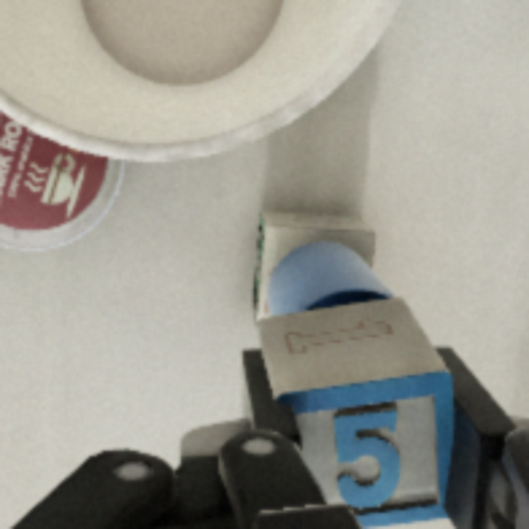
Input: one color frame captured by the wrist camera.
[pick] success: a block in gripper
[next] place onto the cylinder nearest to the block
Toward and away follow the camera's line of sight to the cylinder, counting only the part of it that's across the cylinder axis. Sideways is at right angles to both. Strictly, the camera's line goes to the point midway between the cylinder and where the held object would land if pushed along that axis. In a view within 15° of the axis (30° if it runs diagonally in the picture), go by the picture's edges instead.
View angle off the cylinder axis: 19°

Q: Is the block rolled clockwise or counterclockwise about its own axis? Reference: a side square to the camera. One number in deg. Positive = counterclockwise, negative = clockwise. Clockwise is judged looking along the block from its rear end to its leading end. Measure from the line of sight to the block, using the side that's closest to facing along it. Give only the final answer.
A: -13
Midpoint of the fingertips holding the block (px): (342, 395)
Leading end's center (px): (336, 373)

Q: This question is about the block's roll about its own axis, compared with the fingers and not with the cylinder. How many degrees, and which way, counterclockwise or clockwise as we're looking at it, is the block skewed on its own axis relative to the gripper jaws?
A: 8 degrees counterclockwise

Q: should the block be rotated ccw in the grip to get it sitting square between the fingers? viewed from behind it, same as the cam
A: no
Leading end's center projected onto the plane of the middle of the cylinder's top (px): (333, 365)
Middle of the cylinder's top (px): (354, 358)
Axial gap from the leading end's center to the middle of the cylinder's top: 5.2 mm
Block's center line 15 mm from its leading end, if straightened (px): (347, 398)

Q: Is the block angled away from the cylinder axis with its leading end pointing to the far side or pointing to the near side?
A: Near side
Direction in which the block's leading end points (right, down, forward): [0.02, -0.38, 0.92]
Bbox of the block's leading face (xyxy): [255, 296, 413, 444]
